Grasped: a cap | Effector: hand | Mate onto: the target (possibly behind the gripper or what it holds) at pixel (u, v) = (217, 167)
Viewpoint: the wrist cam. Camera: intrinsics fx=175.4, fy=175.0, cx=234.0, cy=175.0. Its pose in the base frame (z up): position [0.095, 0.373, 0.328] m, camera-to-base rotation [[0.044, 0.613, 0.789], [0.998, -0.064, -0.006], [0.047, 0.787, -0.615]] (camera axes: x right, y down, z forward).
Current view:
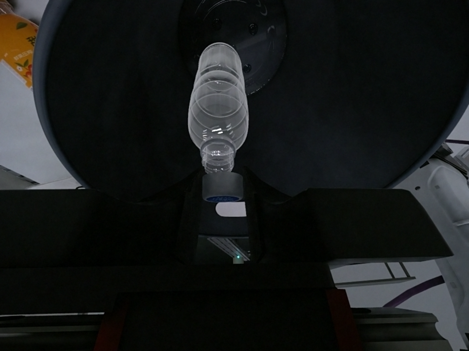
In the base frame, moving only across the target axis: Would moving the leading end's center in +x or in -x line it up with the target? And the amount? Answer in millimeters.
3.1 mm +x
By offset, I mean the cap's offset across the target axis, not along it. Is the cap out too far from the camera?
No
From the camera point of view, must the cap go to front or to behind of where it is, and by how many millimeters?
To behind, 3.6 mm
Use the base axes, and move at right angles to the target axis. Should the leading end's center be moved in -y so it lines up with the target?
Yes
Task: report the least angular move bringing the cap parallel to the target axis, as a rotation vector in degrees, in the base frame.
[-2, -20, 0]
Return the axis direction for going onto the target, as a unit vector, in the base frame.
[0.00, 0.00, -1.00]
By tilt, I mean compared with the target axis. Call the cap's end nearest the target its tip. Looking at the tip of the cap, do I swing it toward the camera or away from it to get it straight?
Away
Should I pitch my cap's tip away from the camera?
Yes.
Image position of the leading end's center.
x=222, y=178
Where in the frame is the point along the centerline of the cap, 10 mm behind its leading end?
x=222, y=190
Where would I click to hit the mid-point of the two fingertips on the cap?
x=222, y=163
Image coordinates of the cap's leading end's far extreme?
x=222, y=183
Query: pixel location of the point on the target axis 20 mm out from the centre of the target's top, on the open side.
x=217, y=187
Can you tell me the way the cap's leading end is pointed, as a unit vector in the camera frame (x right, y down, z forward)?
[-0.03, -0.95, 0.31]
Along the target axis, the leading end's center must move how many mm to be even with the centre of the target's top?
13.8 mm
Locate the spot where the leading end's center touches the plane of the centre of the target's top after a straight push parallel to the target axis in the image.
x=222, y=164
